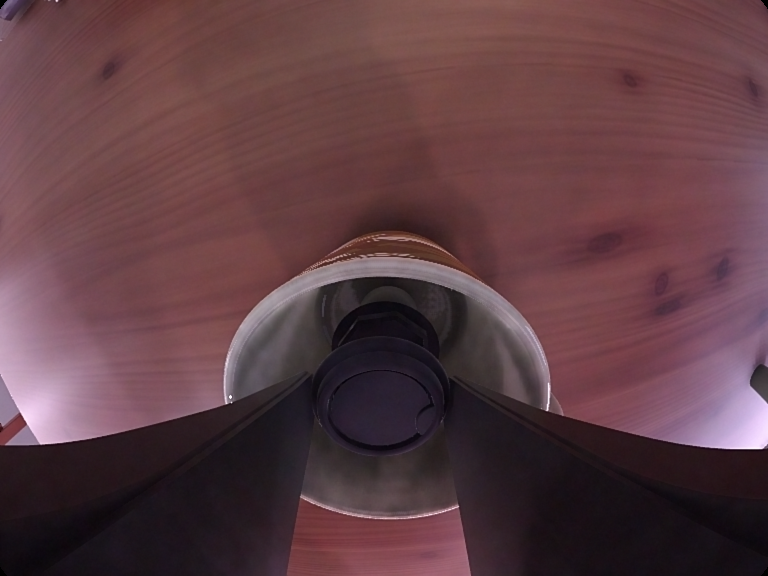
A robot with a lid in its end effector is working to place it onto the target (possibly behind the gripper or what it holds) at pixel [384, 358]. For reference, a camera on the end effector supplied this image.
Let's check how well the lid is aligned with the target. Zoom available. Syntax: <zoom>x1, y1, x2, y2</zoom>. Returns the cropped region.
<zoom>270, 260, 480, 470</zoom>
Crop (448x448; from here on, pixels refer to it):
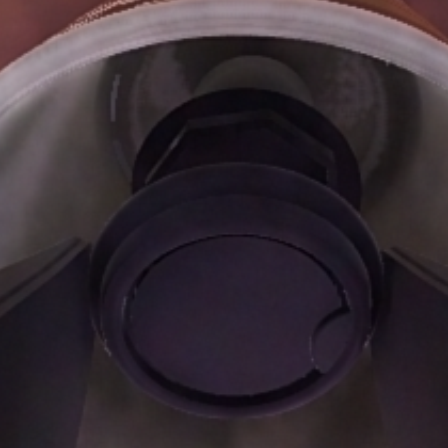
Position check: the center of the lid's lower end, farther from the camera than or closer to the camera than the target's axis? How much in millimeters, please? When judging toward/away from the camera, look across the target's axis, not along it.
0.4 mm closer
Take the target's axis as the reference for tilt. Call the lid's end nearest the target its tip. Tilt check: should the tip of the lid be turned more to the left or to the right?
right
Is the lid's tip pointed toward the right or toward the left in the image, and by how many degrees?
Toward the left, 3.9°
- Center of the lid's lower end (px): (235, 292)
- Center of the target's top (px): (243, 210)
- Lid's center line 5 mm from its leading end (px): (236, 318)
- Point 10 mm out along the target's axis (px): (240, 247)
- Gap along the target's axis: 20.8 mm
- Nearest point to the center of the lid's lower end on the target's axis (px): (237, 295)
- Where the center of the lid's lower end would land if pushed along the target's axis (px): (242, 207)
